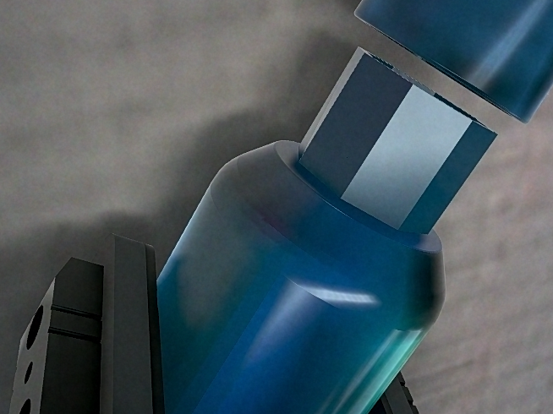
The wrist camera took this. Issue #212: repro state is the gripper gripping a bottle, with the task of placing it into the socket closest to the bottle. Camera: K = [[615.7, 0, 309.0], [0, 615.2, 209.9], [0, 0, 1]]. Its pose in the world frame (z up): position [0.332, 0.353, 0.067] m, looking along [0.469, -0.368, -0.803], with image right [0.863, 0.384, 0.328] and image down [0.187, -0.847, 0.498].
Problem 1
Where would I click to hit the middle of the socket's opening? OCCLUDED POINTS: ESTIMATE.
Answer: (439, 69)
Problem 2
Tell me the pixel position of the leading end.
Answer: (426, 88)
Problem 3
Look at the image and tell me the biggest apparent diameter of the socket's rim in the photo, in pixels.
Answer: 175
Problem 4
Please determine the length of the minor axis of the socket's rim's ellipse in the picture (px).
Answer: 2
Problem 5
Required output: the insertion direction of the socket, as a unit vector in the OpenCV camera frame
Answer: [0.52, -0.81, -0.29]
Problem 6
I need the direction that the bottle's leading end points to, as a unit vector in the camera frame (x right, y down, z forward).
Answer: [0.50, -0.82, -0.28]
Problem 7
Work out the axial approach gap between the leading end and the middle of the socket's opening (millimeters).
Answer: 3.1
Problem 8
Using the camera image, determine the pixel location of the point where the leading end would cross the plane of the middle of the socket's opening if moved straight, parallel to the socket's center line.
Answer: (439, 69)
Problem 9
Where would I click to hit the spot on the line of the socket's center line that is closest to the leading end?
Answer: (426, 88)
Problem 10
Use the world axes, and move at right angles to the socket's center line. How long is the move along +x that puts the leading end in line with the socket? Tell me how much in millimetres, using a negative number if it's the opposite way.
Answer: +1.1
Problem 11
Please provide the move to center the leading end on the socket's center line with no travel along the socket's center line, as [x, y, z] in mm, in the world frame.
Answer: [1.1, -0.2, -1.6]
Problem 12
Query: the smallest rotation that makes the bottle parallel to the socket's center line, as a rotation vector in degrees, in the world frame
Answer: [1, 0, -1]
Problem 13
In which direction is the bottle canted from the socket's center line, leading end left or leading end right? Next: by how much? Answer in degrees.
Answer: 1 deg left
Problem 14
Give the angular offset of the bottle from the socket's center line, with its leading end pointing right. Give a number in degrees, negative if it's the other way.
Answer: -1
